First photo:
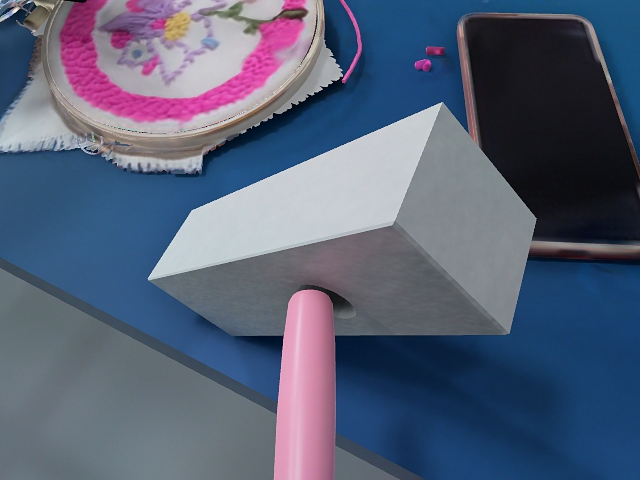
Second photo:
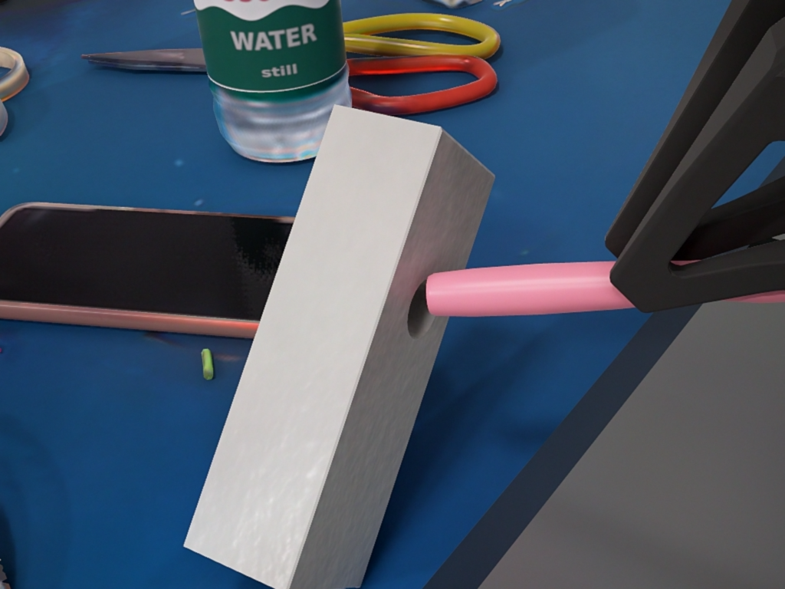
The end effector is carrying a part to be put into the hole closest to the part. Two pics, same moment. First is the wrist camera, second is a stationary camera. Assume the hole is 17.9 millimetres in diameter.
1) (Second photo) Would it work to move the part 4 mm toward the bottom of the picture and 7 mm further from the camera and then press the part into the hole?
No. Swing the part's rear end 19° toward the bottom of the picture and 12° nearer to the camera, pivoting on its leading end. Then make that move, and guide it straight in.
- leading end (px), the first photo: x=310, y=300
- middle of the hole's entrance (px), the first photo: x=325, y=302
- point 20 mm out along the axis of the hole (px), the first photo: x=297, y=366
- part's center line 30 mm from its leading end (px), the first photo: x=306, y=412
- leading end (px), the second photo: x=430, y=294
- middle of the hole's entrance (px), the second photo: x=423, y=308
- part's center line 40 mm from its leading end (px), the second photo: x=577, y=287
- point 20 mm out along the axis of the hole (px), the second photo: x=486, y=327
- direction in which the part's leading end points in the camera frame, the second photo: [-0.97, 0.05, 0.24]
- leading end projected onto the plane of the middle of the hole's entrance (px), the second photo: x=417, y=291
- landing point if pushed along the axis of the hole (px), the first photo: x=316, y=287
